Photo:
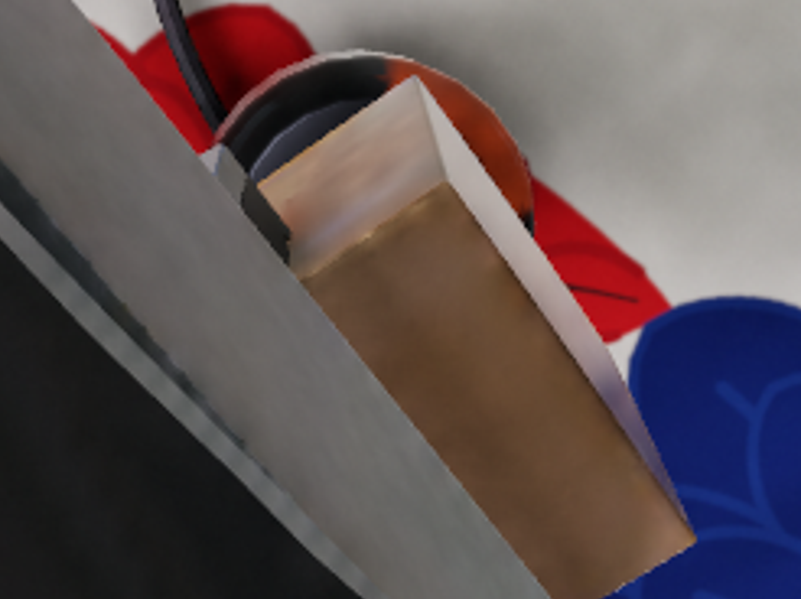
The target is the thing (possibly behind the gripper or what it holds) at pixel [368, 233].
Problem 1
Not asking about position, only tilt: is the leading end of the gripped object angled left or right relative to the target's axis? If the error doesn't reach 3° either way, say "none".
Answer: Right
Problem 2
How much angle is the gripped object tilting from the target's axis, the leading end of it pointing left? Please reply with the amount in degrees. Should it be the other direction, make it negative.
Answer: -5
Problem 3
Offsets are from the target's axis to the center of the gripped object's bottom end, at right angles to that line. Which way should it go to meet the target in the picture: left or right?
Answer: Right
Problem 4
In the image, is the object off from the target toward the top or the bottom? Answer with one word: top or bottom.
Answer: bottom
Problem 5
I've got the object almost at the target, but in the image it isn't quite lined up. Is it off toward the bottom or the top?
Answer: bottom
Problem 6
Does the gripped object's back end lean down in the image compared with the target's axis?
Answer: Yes
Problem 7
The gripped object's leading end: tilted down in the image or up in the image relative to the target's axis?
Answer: Up
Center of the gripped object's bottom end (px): (370, 318)
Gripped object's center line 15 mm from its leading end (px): (372, 357)
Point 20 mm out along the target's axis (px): (384, 258)
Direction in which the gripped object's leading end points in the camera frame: [0.05, -0.38, 0.93]
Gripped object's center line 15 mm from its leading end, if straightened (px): (382, 345)
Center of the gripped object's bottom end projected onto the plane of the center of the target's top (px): (359, 295)
